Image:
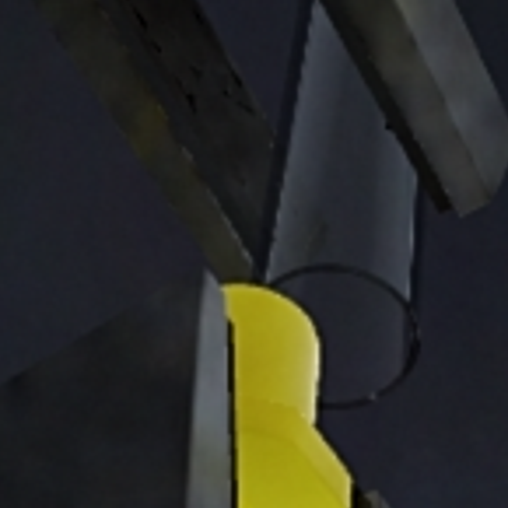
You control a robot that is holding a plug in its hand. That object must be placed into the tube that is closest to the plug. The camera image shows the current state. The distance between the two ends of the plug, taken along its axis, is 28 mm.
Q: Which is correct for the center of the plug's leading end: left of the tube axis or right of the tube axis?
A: Left
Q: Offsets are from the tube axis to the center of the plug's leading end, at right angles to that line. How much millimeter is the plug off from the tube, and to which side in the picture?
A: 9 mm to the left
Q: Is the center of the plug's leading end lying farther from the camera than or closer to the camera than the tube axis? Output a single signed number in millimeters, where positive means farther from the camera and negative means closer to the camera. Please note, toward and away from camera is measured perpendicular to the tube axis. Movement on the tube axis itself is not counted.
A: -2
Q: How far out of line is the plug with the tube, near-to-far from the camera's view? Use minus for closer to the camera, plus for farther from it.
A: -2 mm
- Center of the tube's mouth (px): (329, 341)
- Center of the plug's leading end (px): (241, 347)
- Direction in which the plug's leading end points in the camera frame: [0.17, -0.63, 0.76]
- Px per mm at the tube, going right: 9.5
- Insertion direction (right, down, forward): [0.18, -0.63, 0.75]
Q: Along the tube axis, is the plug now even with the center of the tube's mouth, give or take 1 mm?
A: No
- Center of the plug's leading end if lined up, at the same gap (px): (326, 372)
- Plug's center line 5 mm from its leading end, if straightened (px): (236, 376)
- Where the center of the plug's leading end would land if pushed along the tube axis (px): (247, 316)
